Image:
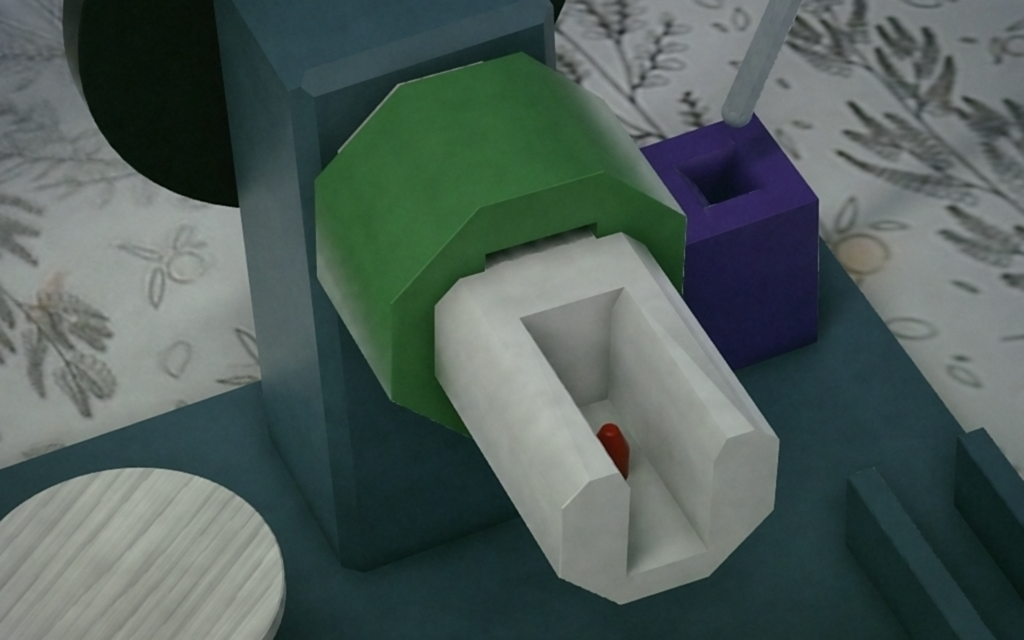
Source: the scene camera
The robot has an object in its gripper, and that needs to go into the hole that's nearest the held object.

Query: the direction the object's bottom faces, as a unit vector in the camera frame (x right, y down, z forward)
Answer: [-0.33, 0.79, 0.52]

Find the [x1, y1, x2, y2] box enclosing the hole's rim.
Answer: [676, 146, 762, 205]

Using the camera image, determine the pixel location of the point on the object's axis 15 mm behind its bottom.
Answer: [763, 52]

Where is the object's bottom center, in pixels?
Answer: [731, 124]

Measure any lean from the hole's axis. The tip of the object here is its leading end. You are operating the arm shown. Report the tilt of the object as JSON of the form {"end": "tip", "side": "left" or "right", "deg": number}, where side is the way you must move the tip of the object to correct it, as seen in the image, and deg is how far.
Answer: {"end": "tip", "side": "right", "deg": 21.5}

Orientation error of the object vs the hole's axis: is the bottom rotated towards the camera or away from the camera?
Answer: Towards

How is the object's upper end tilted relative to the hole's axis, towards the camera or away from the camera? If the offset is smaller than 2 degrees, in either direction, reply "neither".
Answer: Away

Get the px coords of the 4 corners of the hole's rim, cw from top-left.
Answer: [676, 166], [734, 146], [762, 185], [704, 205]

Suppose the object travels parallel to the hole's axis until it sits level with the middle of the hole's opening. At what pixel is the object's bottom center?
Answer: [731, 177]

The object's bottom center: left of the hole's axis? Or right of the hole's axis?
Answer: Right

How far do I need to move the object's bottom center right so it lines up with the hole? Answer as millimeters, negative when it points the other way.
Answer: -2

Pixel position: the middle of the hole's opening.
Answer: [719, 176]

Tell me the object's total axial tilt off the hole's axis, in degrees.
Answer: 24.6
